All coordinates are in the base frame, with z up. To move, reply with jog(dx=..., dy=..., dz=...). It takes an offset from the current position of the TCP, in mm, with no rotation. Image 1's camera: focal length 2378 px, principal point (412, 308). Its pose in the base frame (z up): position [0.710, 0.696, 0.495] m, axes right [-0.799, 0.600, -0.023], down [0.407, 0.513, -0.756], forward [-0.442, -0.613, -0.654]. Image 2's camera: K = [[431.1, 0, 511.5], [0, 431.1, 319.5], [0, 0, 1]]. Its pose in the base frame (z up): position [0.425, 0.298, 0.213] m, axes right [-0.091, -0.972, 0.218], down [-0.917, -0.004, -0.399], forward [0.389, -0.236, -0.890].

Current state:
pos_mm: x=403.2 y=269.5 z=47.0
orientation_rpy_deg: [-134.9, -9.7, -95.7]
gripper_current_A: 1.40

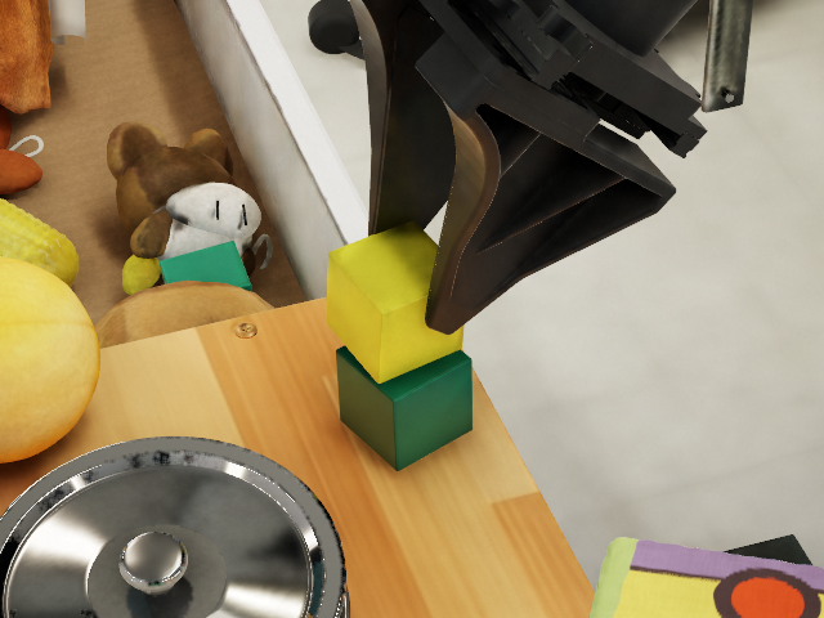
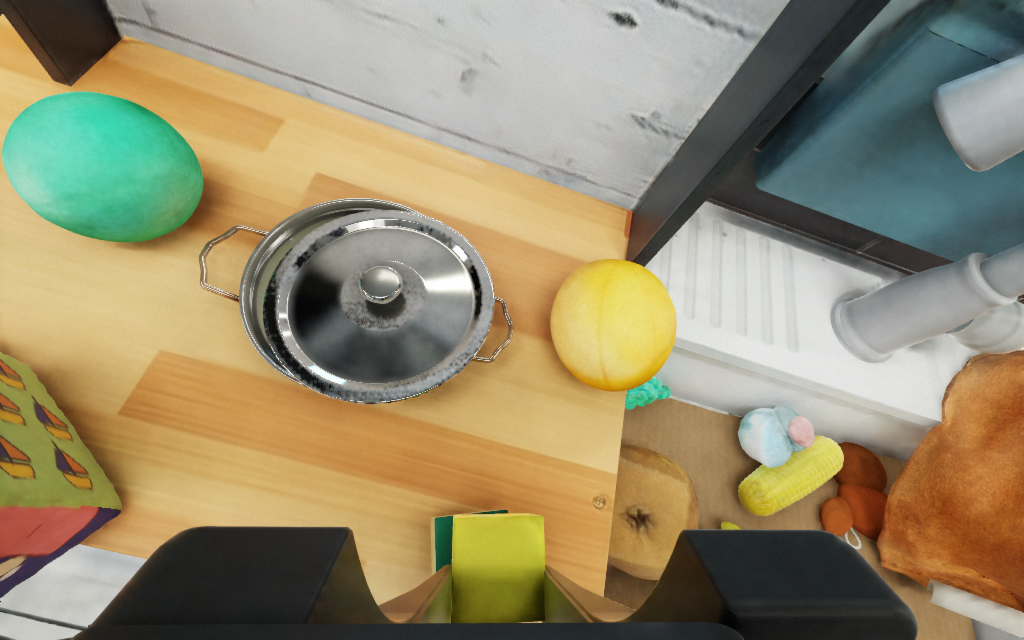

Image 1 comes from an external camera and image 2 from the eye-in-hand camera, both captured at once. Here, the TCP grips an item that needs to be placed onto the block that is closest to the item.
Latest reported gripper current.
1.40 A
